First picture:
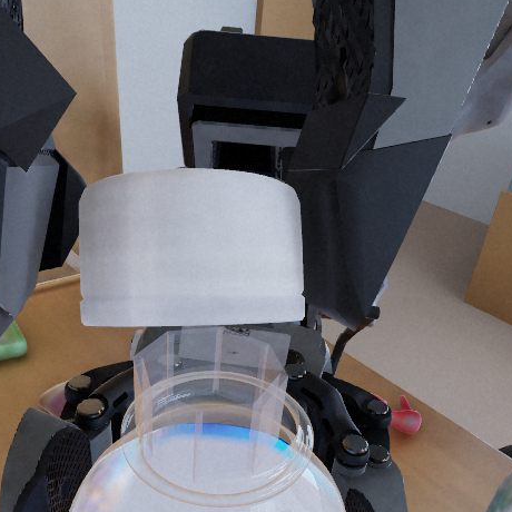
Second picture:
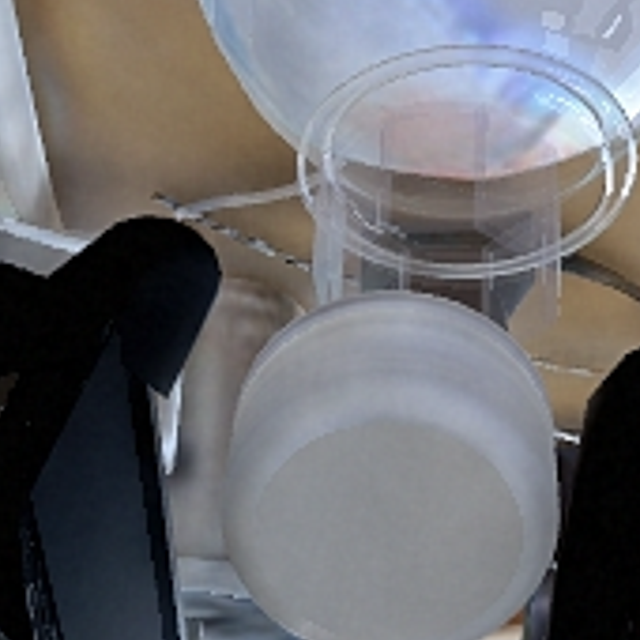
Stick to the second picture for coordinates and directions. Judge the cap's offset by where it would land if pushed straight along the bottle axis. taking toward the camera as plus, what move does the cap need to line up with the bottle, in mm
+5.6 mm

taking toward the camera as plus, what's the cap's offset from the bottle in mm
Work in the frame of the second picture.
-5.6 mm

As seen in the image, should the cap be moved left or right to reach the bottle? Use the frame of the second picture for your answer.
Right

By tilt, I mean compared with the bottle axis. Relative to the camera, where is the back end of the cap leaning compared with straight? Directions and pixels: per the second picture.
Toward the camera
